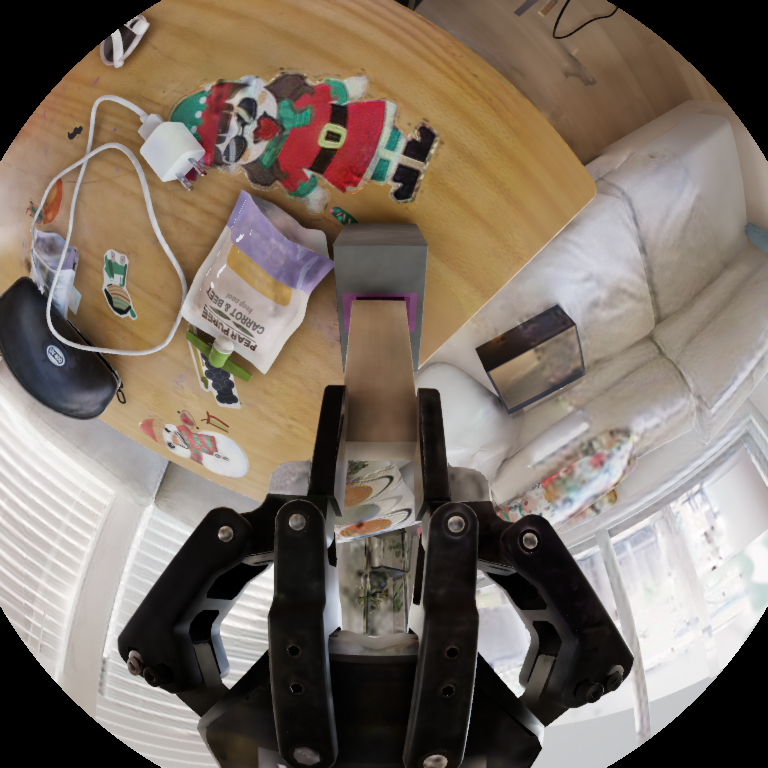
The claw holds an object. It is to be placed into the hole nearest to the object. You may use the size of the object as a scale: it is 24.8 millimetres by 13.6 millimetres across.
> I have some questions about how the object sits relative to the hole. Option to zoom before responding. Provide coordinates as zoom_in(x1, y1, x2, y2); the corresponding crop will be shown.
zoom_in(250, 230, 520, 500)
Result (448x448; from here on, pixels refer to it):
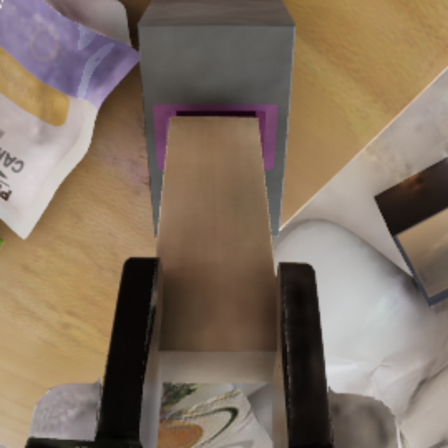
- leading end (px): x=213, y=135
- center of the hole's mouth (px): x=215, y=137
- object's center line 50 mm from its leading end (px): x=213, y=269
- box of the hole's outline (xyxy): [164, 111, 265, 164]
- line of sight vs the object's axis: 36 degrees
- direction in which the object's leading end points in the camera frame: [-0.01, -0.76, 0.65]
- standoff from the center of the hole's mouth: 2.5 mm
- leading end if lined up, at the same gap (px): x=215, y=141
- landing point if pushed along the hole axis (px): x=213, y=131
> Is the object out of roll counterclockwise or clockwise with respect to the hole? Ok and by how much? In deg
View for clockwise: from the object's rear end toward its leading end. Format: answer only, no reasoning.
clockwise, 2 degrees
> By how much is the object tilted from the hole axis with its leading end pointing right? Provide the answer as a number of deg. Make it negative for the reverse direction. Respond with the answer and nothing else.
-1
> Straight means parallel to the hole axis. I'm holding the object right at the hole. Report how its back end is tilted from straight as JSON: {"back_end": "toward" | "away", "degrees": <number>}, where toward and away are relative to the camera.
{"back_end": "away", "degrees": 9}
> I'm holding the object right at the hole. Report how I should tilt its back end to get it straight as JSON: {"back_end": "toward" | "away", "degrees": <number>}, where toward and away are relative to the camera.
{"back_end": "toward", "degrees": 9}
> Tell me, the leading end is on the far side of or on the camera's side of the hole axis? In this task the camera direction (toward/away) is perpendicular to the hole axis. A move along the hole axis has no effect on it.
camera's side
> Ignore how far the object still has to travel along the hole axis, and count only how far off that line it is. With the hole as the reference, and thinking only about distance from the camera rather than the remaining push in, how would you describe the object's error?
Closer to the camera than the target
